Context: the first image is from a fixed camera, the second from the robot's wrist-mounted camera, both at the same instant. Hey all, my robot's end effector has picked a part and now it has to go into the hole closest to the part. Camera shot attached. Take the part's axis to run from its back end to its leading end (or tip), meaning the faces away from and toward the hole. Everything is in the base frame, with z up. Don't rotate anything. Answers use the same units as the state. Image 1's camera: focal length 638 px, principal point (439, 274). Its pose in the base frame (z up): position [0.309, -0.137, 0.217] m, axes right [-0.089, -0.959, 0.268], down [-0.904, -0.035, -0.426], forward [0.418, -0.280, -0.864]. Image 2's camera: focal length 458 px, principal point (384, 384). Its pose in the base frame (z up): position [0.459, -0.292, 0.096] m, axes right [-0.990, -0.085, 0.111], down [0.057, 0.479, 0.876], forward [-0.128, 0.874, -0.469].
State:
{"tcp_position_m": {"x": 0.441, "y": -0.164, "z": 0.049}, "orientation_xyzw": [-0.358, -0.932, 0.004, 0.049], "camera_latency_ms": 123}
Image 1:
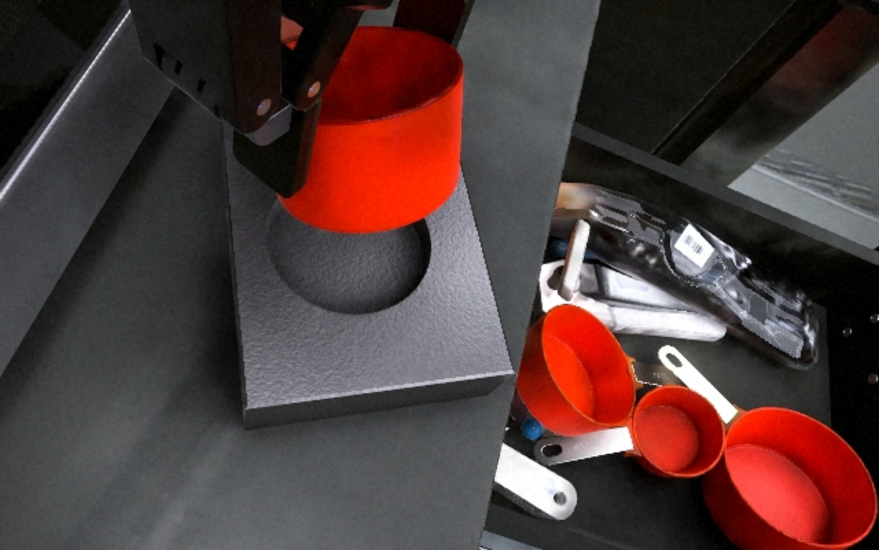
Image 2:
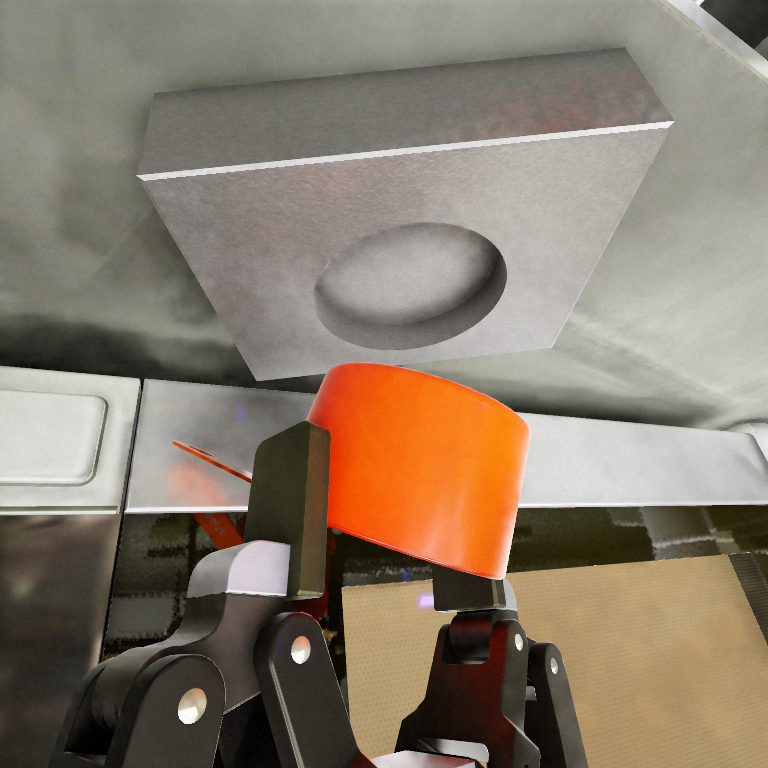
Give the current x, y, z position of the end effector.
{"x": 0.441, "y": -0.164, "z": 0.049}
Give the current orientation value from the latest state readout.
[-0.358, -0.932, 0.004, 0.049]
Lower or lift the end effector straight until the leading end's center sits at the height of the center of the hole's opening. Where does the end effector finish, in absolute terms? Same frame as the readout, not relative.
{"x": 0.441, "y": -0.164, "z": 0.010}
